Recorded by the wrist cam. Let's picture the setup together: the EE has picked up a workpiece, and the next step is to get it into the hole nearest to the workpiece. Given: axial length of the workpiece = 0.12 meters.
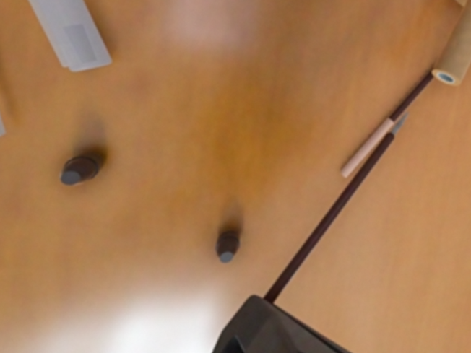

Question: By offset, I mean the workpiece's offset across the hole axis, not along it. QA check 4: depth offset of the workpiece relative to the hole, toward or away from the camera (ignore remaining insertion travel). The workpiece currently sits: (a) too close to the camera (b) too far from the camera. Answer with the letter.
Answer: a

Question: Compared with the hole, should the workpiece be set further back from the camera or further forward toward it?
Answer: Further back

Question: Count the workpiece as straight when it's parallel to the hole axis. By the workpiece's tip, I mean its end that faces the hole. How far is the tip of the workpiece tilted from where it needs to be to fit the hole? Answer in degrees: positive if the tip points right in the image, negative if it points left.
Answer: +10°

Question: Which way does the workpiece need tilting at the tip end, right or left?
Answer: Left

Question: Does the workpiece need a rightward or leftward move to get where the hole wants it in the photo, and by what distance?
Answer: Rightward, 7.5 mm

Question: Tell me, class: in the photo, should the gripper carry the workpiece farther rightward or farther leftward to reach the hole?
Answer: It should carry it farther rightward.
